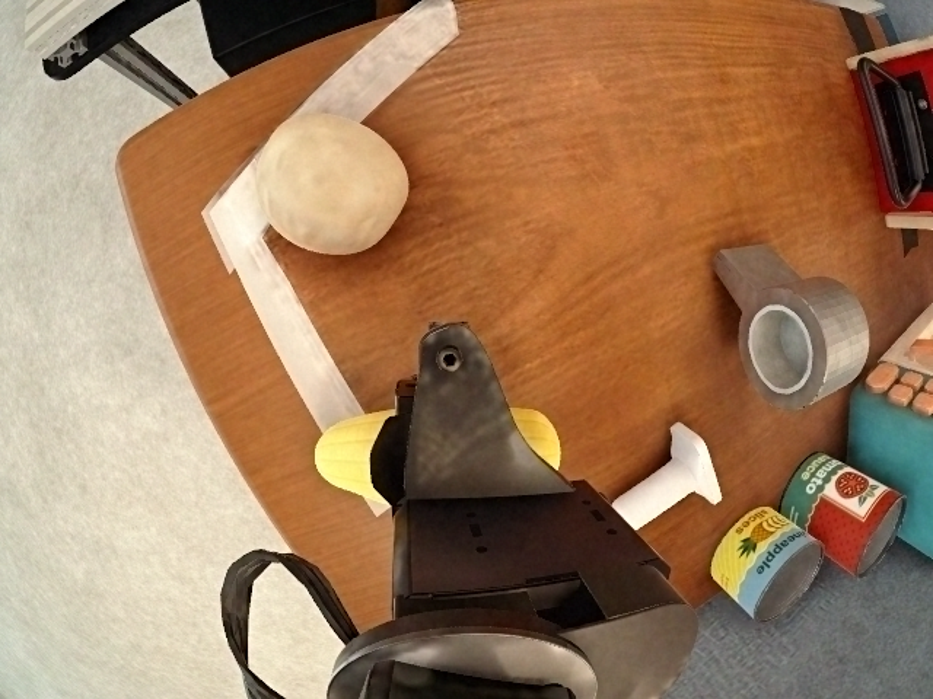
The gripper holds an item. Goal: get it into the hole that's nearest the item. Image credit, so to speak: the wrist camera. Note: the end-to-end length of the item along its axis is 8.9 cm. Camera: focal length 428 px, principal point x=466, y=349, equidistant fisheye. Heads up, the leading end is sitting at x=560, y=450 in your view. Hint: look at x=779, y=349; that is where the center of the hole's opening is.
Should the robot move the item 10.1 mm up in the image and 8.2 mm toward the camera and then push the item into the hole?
No. Tilt the item's back end 12° down in the image and 11° toward the camera, pivoting on its leading end. Then make that move, and slide it straight in.
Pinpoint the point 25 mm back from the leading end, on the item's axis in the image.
x=486, y=454
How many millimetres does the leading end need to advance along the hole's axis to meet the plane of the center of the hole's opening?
106.3 mm
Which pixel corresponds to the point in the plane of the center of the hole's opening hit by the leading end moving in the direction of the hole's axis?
x=774, y=376
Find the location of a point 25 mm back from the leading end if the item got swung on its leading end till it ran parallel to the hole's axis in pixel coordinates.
x=489, y=469
